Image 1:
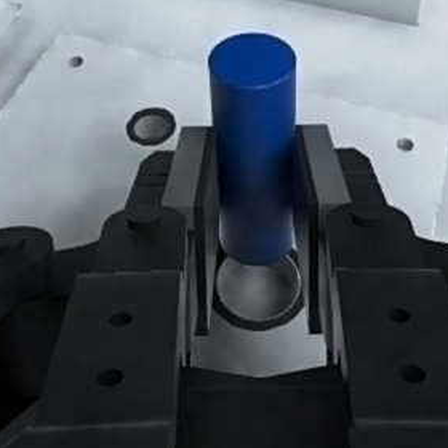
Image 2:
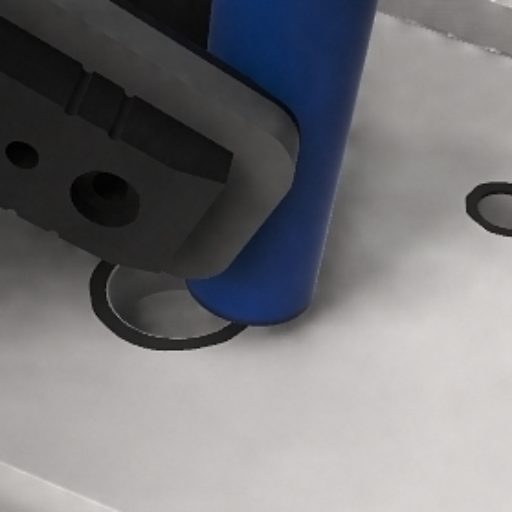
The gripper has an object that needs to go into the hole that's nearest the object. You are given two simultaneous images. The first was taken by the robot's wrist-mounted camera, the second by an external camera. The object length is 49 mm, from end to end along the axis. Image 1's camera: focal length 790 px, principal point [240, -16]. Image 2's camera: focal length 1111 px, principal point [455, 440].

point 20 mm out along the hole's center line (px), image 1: [257, 225]
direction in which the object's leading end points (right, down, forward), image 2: [-0.25, 0.63, 0.73]
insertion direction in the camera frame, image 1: [0.01, 0.78, 0.63]
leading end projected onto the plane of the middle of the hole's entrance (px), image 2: [249, 298]
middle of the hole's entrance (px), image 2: [178, 288]
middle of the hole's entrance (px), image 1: [257, 280]
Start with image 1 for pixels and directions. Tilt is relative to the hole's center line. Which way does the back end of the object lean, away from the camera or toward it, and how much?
Away from the camera, 5.5 degrees.
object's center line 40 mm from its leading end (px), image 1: [253, 96]
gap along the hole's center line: 3 mm
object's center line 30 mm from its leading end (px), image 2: [283, 73]
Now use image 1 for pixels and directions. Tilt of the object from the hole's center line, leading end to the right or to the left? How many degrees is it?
right, 1.1°
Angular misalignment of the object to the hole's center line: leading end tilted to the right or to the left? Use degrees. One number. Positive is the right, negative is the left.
1.1
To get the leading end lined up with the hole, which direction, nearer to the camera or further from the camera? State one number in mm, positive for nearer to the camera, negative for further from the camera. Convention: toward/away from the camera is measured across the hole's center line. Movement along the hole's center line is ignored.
9
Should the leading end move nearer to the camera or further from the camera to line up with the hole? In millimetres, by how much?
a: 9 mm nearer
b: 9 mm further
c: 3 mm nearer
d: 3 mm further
a
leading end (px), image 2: [249, 283]
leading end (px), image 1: [257, 236]
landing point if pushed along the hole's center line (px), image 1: [257, 243]
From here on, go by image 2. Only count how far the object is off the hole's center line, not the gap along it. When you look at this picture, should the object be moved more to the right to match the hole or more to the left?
left
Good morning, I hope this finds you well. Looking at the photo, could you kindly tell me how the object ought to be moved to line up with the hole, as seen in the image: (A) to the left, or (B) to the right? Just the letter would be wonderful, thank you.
A
